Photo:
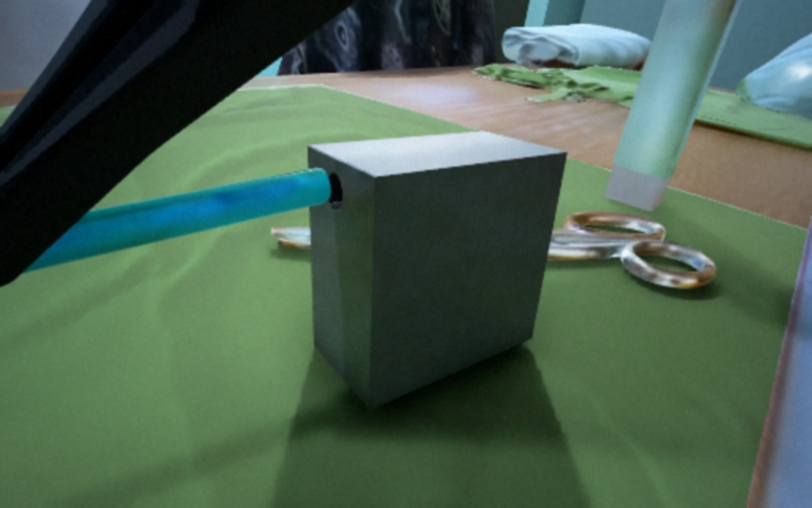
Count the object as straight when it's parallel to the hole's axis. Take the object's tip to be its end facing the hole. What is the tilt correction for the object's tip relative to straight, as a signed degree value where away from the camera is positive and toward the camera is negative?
+3.4°

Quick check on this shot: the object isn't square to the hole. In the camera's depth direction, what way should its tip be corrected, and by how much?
Away from the camera, 3.4°

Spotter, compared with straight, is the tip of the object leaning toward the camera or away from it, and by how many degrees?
Toward the camera, 3.4°

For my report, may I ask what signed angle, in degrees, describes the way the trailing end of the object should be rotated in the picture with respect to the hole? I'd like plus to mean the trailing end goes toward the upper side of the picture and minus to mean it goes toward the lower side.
+4.2°

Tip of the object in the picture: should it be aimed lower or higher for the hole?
lower

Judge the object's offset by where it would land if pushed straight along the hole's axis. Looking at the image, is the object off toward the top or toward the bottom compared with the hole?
It's off toward the top of the image.

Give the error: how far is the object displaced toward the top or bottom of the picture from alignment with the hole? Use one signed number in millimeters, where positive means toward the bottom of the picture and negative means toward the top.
-2 mm

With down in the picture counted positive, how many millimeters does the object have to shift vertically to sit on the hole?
2 mm

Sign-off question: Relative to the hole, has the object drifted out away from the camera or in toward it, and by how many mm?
In toward the camera, 2 mm

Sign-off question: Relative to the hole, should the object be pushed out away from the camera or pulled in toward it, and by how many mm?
Out away from the camera, 2 mm

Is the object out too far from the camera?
No
